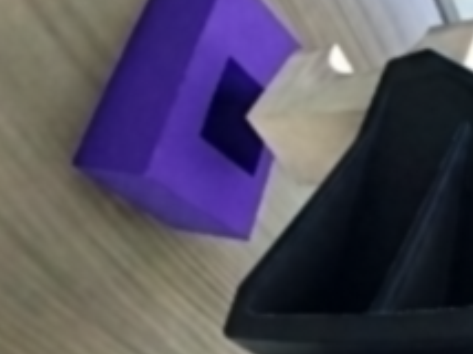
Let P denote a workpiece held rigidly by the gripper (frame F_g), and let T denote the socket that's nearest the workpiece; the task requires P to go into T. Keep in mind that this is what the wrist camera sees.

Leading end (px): (294, 118)
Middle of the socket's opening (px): (241, 117)
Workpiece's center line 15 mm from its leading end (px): (335, 117)
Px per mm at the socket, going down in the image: 3.0
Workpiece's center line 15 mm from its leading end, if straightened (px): (339, 117)
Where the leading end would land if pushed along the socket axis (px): (223, 118)
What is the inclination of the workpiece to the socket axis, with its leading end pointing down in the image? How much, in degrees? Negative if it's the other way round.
1
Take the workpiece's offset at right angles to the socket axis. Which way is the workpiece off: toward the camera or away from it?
Toward the camera, 9.2 mm.
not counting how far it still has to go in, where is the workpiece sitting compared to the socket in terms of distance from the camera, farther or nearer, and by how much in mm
nearer, 9.2 mm
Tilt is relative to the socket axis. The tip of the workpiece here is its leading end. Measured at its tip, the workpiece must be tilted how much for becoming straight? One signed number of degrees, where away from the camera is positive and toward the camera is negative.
-8°
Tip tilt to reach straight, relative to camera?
8° toward the camera.
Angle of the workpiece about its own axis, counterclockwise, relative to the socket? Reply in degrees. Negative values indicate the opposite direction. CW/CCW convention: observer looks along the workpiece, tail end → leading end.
-17
